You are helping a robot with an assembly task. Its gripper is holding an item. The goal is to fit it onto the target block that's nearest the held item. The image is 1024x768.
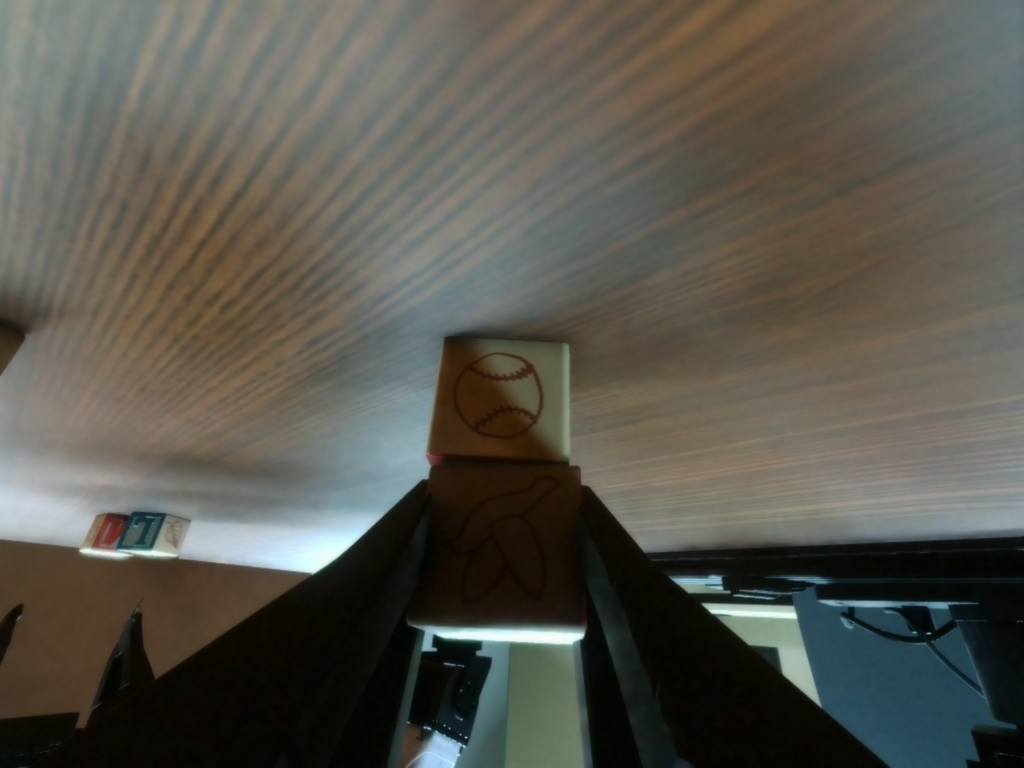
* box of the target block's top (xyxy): [422, 454, 571, 497]
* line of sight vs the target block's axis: 75 deg
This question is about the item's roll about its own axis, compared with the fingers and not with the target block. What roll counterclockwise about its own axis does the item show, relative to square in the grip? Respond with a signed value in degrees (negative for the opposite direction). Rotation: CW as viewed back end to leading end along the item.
7
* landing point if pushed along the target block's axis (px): [511, 479]
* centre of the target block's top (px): [498, 478]
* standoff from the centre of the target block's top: 2.1 mm
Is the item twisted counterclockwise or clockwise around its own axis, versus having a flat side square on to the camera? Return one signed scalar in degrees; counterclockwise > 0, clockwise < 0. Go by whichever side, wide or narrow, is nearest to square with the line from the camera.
7
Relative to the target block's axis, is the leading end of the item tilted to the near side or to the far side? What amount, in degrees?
far side, 6 deg
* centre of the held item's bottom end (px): [511, 488]
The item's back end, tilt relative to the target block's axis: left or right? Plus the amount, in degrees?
0 deg
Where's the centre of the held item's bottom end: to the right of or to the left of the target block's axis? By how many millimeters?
right, 3.2 mm
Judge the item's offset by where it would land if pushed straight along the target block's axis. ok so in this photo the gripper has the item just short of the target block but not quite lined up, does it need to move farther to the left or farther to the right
farther to the left
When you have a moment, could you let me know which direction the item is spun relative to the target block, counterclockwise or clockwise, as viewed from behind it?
Counterclockwise
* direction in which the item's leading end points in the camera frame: [0.05, -0.83, 0.55]
